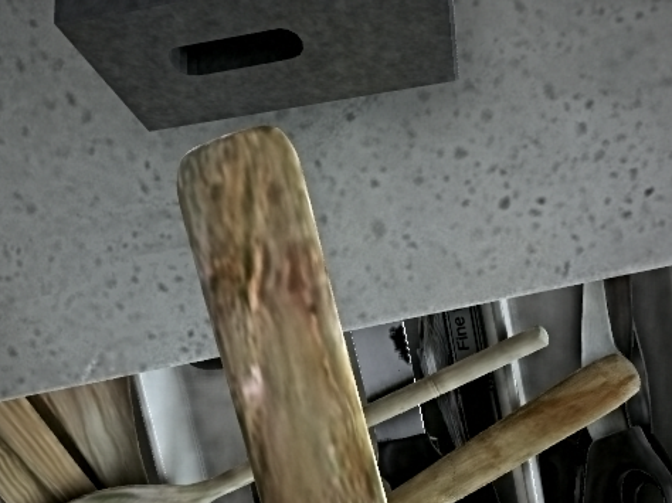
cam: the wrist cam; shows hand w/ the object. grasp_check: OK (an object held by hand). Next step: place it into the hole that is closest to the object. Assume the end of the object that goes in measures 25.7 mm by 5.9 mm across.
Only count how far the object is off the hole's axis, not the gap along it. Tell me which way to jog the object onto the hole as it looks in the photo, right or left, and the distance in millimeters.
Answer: Right, 2 millimeters

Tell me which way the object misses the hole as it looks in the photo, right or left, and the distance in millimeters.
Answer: Left, 2 millimeters

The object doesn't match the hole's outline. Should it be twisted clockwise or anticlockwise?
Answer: anticlockwise

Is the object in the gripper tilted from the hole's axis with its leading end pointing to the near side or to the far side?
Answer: Near side

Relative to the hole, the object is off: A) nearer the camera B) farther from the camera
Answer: A

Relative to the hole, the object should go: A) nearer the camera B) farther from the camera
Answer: B

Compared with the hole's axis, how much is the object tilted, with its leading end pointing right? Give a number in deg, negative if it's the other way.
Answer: -14
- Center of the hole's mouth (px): (235, 53)
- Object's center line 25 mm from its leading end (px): (259, 257)
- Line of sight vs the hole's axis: 56°
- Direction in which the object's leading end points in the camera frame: [-0.26, -0.96, 0.01]
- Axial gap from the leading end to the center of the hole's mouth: 31 mm
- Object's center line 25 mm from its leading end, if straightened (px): (227, 256)
